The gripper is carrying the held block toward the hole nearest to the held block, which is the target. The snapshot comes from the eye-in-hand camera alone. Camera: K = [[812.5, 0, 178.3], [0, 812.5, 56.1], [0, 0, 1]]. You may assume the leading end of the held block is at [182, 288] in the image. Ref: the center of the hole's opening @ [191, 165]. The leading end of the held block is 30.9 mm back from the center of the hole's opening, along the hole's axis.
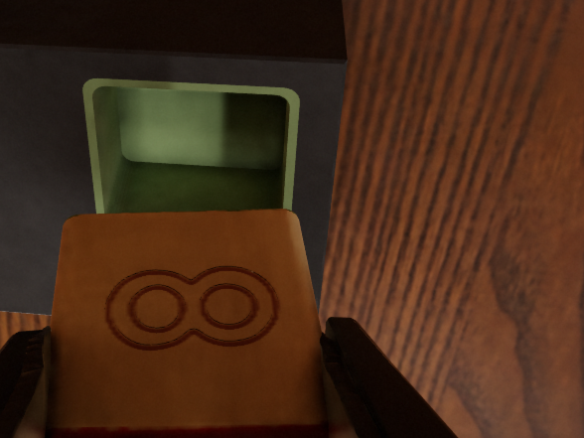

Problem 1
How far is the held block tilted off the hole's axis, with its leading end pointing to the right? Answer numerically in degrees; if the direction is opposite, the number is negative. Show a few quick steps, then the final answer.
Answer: Leading end at [182, 288]
20 mm back along its center line: [186, 424]
If it were straight, that would be at [162, 424]
The difference has a component of 24.0 px to the right
At about 8.6 px/mm, that's 24.0 / 8.6 = 2.8 mm
Its rear end leans asin(2.8 / 20) = 8° that way, so its leading end points to the left
Final answer: -8
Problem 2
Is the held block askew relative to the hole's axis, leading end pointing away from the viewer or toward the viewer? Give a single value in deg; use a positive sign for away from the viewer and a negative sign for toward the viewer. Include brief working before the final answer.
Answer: Leading end at [182, 288]
20 mm back along its center line: [186, 424]
If it were straight, that would be at [162, 424]
The difference has a component of 2.6 px toward the viewer
At about 4.83 px/mm, that's 2.6 / 4.83 = 0.5 mm
Its rear end leans asin(0.5 / 20) = 1° that way, so its leading end points away from the viewer
Final answer: 1
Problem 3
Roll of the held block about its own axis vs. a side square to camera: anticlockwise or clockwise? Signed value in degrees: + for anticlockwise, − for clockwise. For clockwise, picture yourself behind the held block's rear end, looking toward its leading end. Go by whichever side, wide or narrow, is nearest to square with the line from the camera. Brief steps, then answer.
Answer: Across its leading end, its midline runs from [71, 291] to [291, 285]
Square to the camera, that would run from [72, 292] to [292, 284]
So it's rolled about 1° clockwise
Final answer: -1
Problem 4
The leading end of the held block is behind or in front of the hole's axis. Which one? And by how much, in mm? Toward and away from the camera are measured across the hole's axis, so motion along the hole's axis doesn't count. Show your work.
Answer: Leading end at [182, 288], hole at [191, 165]
Gap along the axis ≈ 30.9 mm
Pushed straight in, it lands at [203, 142]
Its miss has a component of 25.1 px toward the viewer
Scale that way ≈ 4.43 px/mm
Offset = 25.1 / 4.43 = 5.7 mm
Final answer: In front, 5.7 mm
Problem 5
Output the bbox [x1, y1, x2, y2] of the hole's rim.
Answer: [91, 85, 290, 237]
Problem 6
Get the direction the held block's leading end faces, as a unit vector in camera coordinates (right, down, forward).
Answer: [-0.02, -0.55, 0.83]
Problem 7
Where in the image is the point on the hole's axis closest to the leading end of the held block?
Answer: [167, 312]
